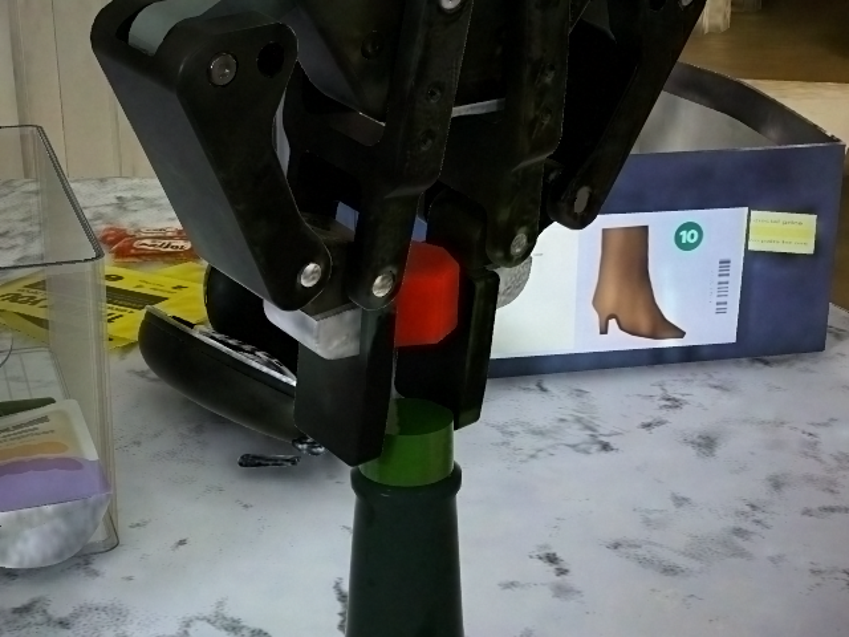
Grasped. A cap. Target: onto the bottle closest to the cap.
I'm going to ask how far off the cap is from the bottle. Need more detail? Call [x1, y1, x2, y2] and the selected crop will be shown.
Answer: [290, 250, 530, 490]
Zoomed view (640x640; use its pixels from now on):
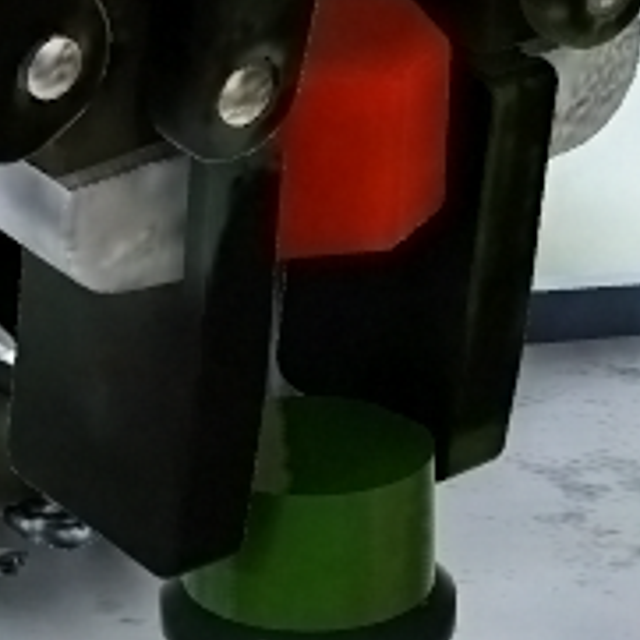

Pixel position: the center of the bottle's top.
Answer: (310, 444)

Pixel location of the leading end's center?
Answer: (284, 193)

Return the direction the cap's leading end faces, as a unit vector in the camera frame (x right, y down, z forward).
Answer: [-0.07, 0.91, 0.41]

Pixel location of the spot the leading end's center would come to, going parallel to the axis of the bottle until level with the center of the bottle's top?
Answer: (285, 439)

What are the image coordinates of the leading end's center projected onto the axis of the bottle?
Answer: (309, 197)

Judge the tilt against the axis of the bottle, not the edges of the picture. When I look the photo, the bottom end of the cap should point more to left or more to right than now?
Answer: right

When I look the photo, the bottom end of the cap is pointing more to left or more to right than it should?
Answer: left

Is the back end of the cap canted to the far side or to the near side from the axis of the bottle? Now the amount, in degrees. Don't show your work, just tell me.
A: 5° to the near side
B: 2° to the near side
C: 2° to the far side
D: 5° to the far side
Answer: A

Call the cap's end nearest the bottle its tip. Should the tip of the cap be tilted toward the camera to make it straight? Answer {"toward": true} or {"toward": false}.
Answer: {"toward": true}

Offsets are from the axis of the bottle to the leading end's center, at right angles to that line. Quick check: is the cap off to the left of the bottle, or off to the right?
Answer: It's off to the left.

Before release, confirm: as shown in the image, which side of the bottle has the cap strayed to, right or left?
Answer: Left

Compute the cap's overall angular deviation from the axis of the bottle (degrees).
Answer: 6
